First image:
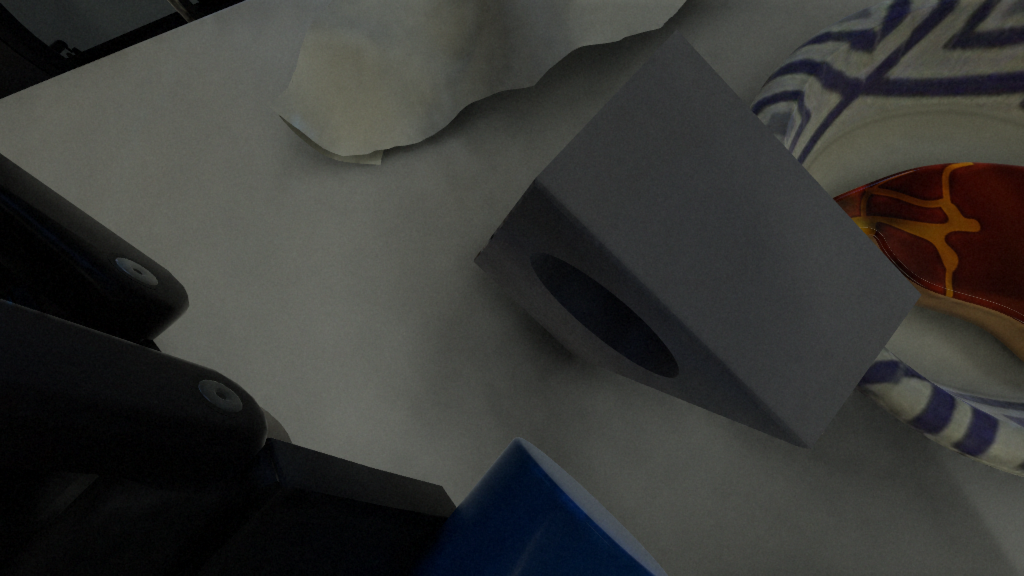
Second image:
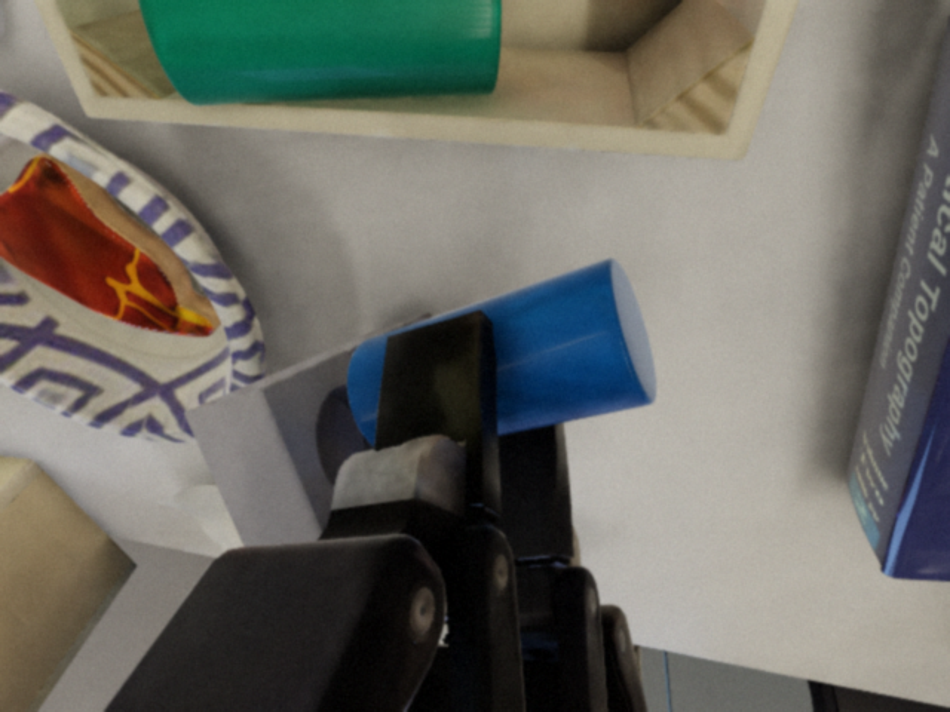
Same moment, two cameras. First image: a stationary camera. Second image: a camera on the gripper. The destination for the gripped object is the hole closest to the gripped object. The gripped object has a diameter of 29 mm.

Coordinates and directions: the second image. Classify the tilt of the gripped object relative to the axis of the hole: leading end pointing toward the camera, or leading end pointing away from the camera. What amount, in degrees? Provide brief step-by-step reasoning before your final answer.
If it were straight, the gripped object would be seen about 55° from end-on
It's seen about 54° from end-on
Its back end leans 55 - 54 = 1° toward the camera, so its leading end points away from the camera
So: Away, 1 degree

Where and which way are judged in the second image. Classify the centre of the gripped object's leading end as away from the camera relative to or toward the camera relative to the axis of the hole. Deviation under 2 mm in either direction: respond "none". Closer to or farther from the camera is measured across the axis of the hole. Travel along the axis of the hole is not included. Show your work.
The second image: leading end at (387, 396), hole at (358, 441)
The first image: leading end at (590, 503), hole at (598, 315)
Let g be the gap along the axis, d the offset away from the second image's camera, and s the offset downward in the second image
s ≈ -9.7 mm
In the second image it looks 8.6 mm out along the axis: 0.78 g + 0.63 d + 0.02 s = 8.6
In the first image it looks 22.0 mm out along the axis: 0.97 g + 0.19 d - 0.12 s = 22.0
Solving: g = 24.7 mm, d = -16.7 mm
So: Toward
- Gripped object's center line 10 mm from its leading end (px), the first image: (547, 560)
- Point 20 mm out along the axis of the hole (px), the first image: (527, 398)
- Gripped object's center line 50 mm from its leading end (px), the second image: (585, 342)
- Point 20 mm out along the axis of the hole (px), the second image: (416, 428)
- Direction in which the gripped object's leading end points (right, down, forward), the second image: [-0.86, 0.25, 0.44]
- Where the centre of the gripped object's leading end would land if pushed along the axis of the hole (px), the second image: (310, 416)
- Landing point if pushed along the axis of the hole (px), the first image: (691, 376)

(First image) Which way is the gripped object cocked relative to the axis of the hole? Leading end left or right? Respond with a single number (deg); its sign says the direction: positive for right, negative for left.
-1
